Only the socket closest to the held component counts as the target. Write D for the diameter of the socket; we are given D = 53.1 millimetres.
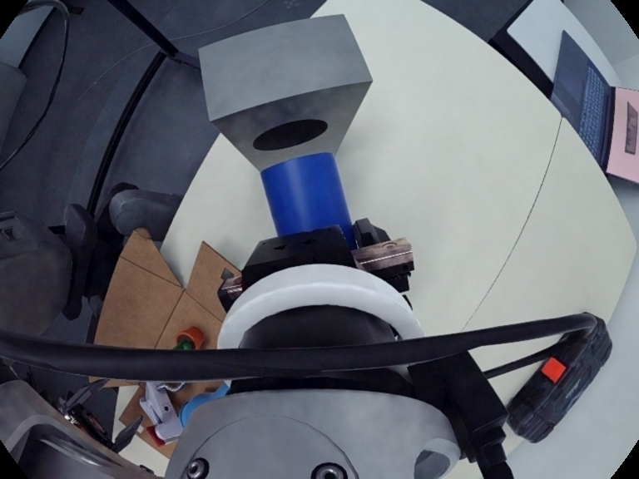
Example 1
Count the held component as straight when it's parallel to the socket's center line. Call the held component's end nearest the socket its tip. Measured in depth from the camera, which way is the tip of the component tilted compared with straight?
Toward the camera
